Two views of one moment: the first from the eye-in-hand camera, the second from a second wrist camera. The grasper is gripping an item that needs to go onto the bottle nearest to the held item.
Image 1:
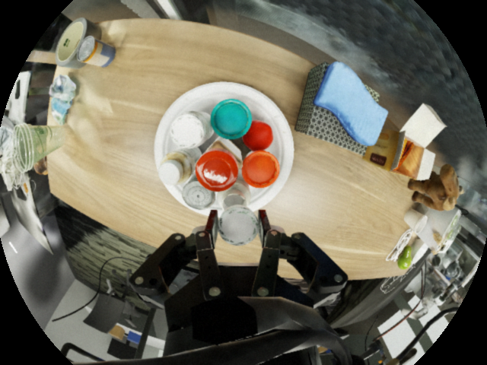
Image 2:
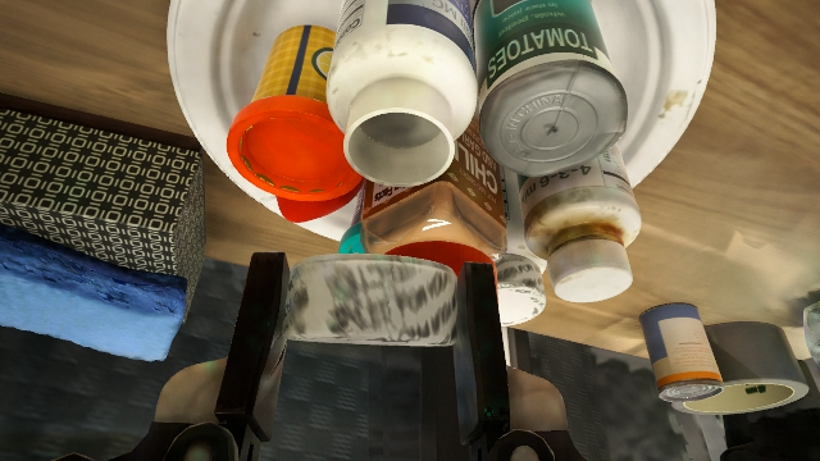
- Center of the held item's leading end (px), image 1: (238, 222)
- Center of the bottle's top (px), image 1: (233, 205)
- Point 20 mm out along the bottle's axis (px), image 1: (233, 213)
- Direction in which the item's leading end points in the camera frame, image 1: [-0.04, -0.02, 1.00]
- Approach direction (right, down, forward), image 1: [-0.05, -0.36, 0.93]
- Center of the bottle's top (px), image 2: (399, 151)
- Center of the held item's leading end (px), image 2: (375, 268)
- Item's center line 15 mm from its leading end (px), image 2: (371, 332)
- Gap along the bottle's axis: 38.1 mm
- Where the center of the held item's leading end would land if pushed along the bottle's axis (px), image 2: (384, 151)
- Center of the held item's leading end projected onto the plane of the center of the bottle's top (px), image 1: (237, 204)

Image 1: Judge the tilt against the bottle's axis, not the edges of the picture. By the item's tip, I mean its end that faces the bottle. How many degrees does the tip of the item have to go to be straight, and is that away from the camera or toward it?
20°, toward the camera

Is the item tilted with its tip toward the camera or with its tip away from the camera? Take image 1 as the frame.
It's tilted 20° with its tip away from the camera.

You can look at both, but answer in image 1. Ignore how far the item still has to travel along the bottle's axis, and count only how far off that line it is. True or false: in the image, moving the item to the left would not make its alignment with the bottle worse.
True

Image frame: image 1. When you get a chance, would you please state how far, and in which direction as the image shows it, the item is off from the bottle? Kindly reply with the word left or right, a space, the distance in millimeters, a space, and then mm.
right 4.2 mm
